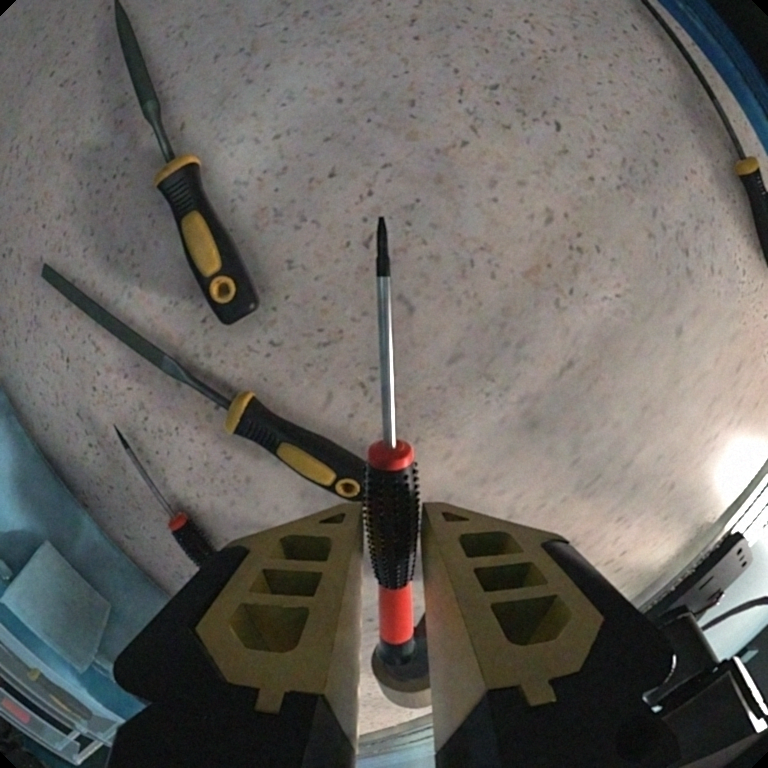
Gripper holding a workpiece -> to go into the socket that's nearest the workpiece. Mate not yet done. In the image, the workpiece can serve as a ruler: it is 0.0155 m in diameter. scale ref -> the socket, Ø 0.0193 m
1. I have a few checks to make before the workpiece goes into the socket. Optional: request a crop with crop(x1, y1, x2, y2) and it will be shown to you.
crop(330, 560, 490, 720)
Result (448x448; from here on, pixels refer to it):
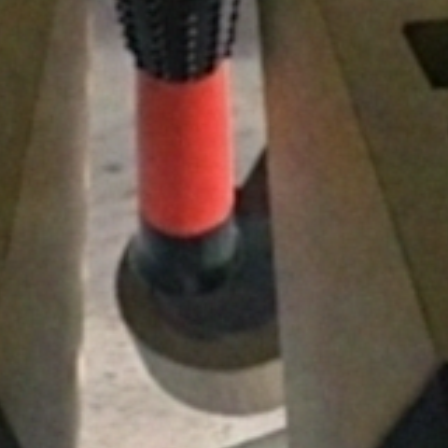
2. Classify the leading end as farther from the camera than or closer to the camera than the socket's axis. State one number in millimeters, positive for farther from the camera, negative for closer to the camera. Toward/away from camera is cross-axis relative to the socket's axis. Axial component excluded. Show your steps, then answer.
Leading end at (186, 256), socket at (228, 274)
Gap along the axis ≈ 0.8 mm
Pushed straight in, it lands at (187, 258)
Its miss has a component of 25.2 px farther from the camera
Scale that way ≈ 5.87 px/mm
Offset = 25.2 / 5.87 = 4.3 mm
=> 4.3
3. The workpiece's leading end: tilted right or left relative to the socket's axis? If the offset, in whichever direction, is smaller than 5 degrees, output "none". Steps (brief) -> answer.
Leading end at (186, 256)
50 mm back along its center line: (179, 41)
If it were straight, that would be at (122, 44)
The difference has a component of 56.4 px right
At about 9.44 px/mm, that's 56.4 / 9.44 = 6.0 mm
Its rear end leans asin(6.0 / 50) = 7° that way, so its leading end points left
=> left
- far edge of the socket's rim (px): (211, 221)
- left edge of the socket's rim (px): (159, 291)
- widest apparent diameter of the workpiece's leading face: 112 px
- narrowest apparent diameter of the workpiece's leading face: 90 px
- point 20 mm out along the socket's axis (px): (210, 206)
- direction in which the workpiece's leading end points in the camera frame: [0.04, 0.94, 0.34]
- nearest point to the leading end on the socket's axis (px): (227, 272)
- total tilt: 7 degrees
